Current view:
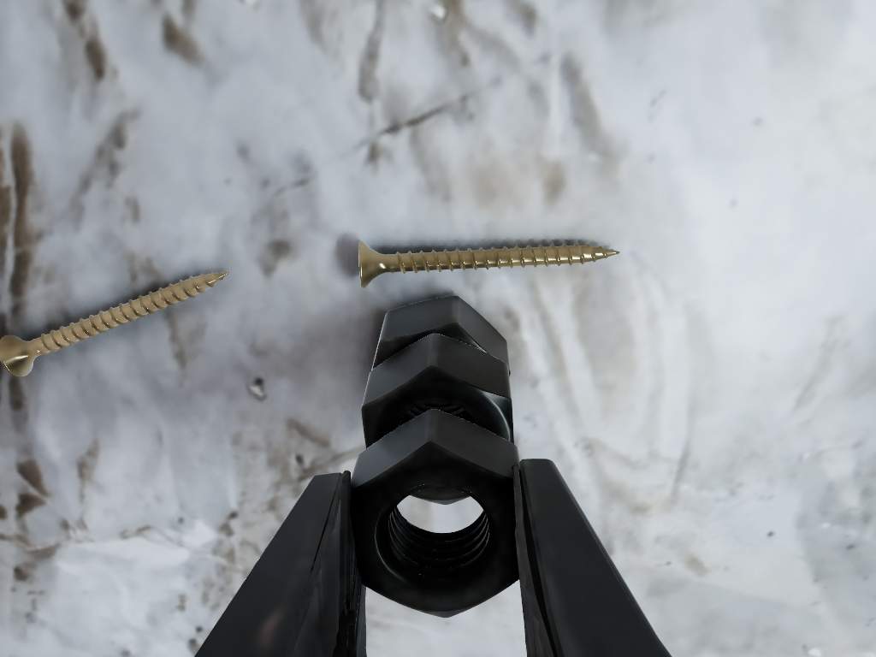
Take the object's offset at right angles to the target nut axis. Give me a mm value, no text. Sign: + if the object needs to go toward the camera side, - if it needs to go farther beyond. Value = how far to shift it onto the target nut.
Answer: 2.8
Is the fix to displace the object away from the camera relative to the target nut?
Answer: No
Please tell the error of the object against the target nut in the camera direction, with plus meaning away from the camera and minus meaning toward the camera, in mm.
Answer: +2.8 mm
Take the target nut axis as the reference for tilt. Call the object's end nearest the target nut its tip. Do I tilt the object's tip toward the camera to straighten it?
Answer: Yes.
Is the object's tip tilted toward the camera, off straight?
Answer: No.
